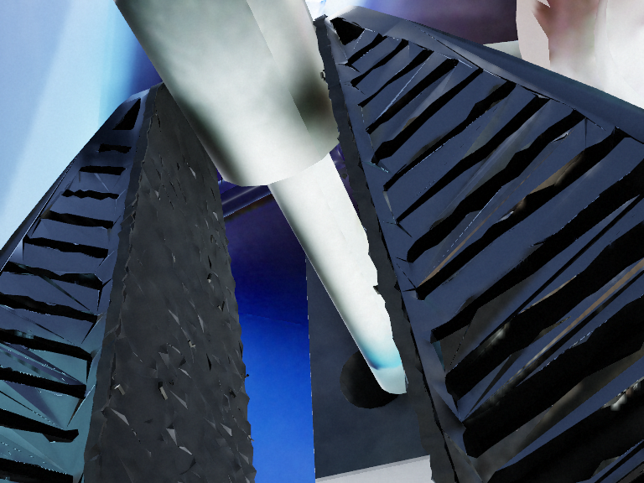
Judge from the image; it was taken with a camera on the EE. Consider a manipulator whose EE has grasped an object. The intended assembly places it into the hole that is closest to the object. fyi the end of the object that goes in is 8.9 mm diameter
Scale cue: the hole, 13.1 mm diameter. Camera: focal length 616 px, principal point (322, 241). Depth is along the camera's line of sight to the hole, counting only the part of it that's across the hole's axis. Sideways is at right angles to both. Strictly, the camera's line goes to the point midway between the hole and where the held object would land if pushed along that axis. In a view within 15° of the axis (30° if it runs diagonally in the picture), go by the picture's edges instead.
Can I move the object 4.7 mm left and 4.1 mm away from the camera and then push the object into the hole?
No. Tilt the object's back end 4° toward the camera, pivoting on its leading end. Then make that move, and slide it straight in.
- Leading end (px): (401, 372)
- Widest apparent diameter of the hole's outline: 71 px
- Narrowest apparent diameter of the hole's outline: 60 px
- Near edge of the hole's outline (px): (389, 403)
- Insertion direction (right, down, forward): [0.36, 0.63, 0.69]
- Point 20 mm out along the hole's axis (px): (336, 316)
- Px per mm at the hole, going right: 5.4
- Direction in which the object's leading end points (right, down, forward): [0.36, 0.69, 0.63]
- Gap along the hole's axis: 2.7 mm
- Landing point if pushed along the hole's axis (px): (405, 379)
